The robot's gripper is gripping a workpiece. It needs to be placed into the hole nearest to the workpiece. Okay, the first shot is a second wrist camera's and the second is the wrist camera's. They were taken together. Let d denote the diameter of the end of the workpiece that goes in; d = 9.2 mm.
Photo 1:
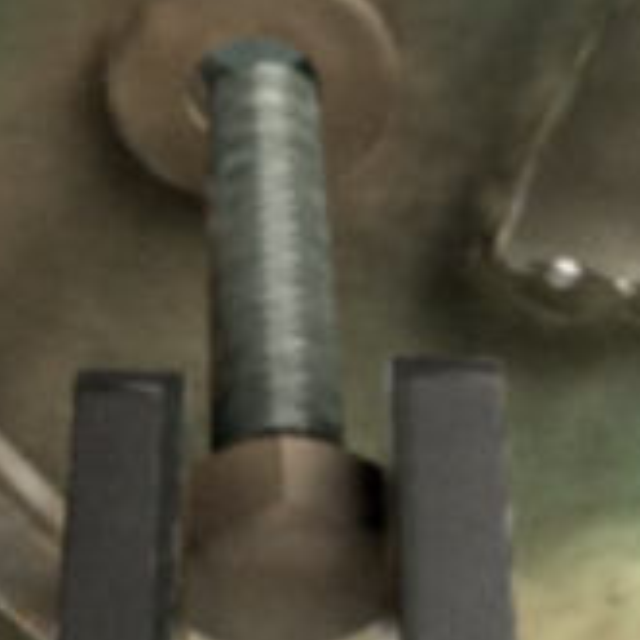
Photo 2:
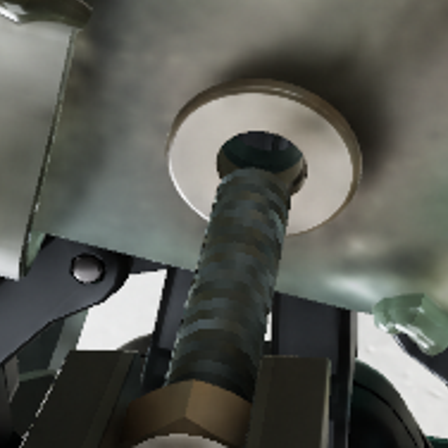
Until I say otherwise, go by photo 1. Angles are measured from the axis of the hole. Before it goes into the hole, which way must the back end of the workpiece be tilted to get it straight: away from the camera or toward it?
The back end must be tilted 5.1° toward the camera.
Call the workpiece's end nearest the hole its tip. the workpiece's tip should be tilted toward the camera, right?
no
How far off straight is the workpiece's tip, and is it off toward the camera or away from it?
5.1°, toward the camera
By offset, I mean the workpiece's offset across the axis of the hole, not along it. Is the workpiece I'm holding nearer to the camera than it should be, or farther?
It's nearer than it should be.
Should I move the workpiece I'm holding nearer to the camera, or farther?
I should move it farther.
